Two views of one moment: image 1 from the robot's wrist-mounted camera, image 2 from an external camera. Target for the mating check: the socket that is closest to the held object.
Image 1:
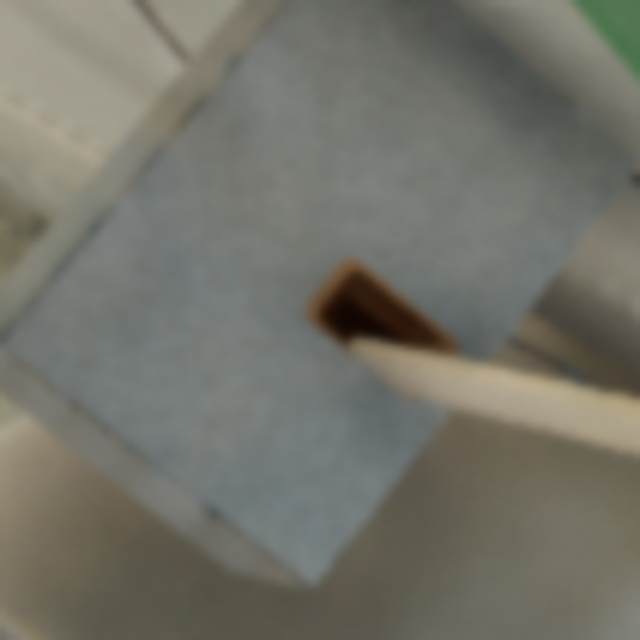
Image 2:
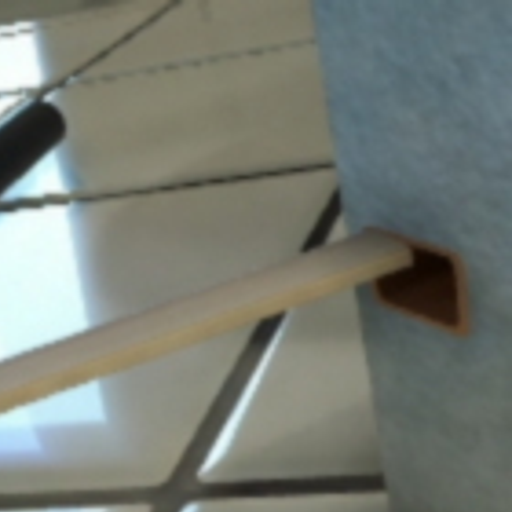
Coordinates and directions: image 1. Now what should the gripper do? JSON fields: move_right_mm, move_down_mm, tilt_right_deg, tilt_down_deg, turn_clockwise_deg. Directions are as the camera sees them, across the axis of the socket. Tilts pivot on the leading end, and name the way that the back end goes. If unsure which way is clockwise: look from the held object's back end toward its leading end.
{"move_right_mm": 0.3, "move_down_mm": -2.9, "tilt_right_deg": -8, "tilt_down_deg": -6, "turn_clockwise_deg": 0}
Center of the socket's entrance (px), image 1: (382, 330)
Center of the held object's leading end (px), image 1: (379, 365)
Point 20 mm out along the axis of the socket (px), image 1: (445, 324)
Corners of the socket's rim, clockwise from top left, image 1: (354, 265), (450, 343), (410, 394), (313, 316)
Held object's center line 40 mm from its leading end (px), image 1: (590, 416)
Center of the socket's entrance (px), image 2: (414, 280)
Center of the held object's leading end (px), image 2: (392, 245)
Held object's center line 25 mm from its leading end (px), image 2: (73, 359)
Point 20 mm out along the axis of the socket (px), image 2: (182, 384)
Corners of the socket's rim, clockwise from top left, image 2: (369, 232), (453, 259), (460, 330), (379, 299)
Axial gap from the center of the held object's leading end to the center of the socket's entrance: 0.5 mm
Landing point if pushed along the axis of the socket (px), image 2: (397, 243)
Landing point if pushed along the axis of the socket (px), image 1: (377, 365)
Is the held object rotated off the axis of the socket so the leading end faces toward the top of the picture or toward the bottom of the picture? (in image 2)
Down
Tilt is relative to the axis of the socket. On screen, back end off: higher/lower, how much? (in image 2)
Higher, 4°
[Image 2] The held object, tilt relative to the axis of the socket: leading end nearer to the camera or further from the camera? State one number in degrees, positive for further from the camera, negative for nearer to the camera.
-9
